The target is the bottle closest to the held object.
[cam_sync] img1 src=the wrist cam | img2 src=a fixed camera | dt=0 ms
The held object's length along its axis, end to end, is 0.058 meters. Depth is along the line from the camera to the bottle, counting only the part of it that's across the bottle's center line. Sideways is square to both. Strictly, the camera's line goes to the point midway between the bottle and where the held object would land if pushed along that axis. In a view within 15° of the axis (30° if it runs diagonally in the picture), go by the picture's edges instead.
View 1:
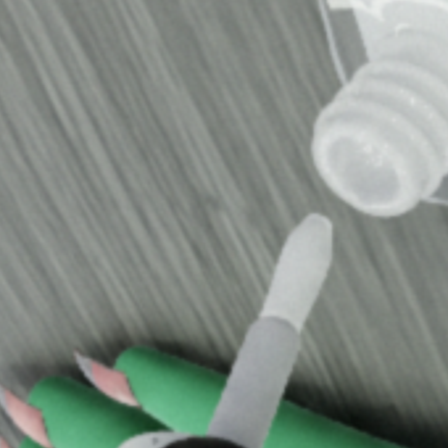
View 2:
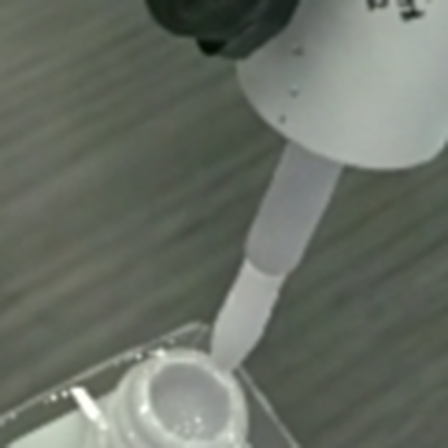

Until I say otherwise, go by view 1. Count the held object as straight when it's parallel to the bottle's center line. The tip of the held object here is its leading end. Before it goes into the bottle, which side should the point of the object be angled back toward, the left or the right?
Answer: It should be angled back toward the right.
